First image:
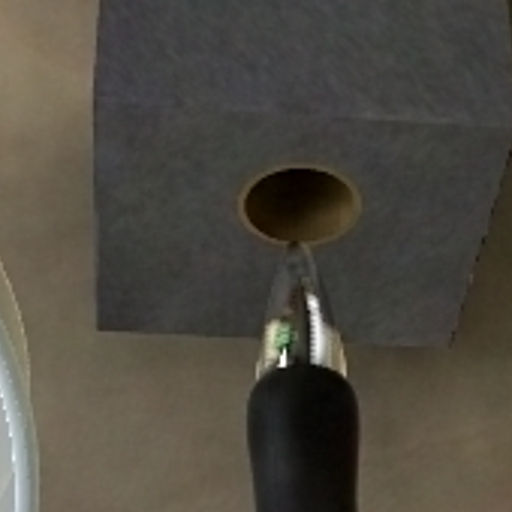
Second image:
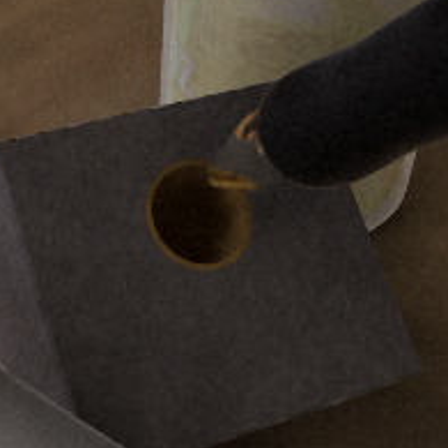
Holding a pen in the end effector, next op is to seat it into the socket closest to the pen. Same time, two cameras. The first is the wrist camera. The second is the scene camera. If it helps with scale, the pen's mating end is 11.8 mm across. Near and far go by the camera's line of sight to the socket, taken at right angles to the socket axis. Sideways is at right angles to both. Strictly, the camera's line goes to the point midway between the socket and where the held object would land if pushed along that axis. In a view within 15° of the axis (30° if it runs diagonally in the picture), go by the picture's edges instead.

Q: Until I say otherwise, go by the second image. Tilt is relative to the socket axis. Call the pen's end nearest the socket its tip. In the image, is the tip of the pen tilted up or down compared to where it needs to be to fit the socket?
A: up
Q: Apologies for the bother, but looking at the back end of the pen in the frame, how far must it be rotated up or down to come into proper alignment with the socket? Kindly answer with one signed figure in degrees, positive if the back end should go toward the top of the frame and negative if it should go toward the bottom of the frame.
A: +3°
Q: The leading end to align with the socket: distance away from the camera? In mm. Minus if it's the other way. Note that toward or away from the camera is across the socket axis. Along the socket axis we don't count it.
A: 0.0
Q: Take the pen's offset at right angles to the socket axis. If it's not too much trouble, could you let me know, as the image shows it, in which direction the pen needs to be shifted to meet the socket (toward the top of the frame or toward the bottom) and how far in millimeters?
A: Toward the bottom of the frame, 2.8 mm
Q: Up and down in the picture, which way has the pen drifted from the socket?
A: Up
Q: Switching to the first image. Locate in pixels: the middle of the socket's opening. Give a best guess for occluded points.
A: (299, 206)
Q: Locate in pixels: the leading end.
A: (297, 247)
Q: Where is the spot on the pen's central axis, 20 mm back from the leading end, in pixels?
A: (302, 405)
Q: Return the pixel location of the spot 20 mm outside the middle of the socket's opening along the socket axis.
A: (302, 350)
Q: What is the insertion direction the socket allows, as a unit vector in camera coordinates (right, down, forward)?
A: [-0.02, -0.86, 0.50]
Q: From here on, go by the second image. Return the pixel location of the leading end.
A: (216, 176)
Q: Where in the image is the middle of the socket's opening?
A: (199, 213)
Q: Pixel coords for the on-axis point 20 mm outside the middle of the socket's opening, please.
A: (280, 168)
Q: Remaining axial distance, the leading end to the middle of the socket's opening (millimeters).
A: 8.2 mm
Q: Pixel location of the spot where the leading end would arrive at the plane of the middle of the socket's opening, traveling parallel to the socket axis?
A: (186, 194)
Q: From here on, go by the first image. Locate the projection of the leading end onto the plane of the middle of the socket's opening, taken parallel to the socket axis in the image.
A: (296, 189)
